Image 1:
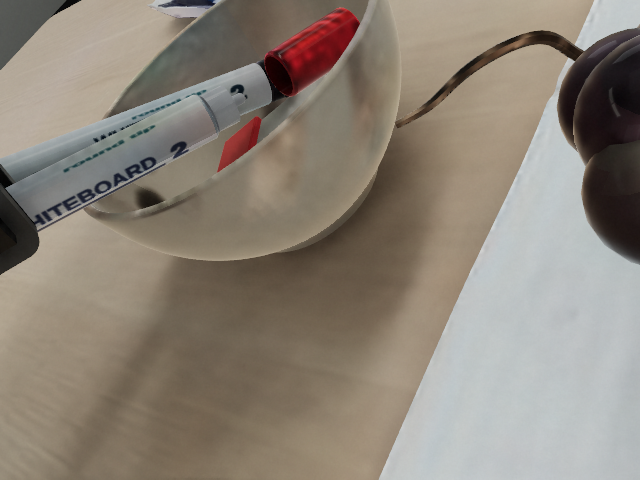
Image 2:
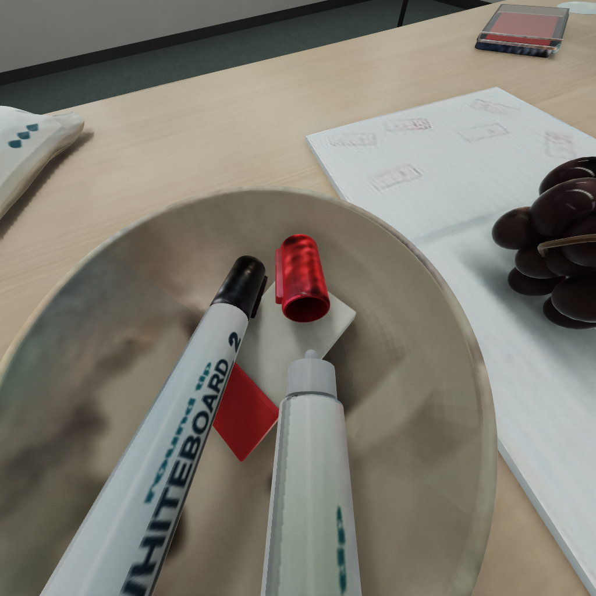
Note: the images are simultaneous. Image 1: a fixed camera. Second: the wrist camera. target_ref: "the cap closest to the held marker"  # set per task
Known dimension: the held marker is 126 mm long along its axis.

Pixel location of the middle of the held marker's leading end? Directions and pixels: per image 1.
(244, 96)
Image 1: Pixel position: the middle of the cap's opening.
(278, 76)
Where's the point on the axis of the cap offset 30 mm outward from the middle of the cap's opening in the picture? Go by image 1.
(199, 128)
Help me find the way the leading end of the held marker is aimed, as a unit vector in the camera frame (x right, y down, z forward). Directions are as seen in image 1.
[0.81, -0.51, 0.27]
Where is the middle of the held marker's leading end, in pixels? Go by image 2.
(311, 350)
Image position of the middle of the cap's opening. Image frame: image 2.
(306, 310)
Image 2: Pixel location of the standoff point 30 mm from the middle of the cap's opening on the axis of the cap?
(321, 426)
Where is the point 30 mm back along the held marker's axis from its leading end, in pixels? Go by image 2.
(310, 522)
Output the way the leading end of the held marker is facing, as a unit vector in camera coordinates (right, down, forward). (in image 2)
[0.05, -0.73, 0.68]
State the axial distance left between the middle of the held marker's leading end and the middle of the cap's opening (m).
0.013 m
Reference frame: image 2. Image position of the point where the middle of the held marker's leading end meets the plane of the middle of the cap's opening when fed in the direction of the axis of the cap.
(306, 309)
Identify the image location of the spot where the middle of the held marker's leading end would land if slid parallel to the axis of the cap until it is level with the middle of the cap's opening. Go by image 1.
(278, 74)
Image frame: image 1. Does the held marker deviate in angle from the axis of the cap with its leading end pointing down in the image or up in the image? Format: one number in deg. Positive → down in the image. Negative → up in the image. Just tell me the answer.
+6
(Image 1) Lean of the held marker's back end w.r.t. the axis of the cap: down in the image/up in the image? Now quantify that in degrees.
up, 6°
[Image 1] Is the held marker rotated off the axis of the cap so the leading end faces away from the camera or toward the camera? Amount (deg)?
toward, 5°
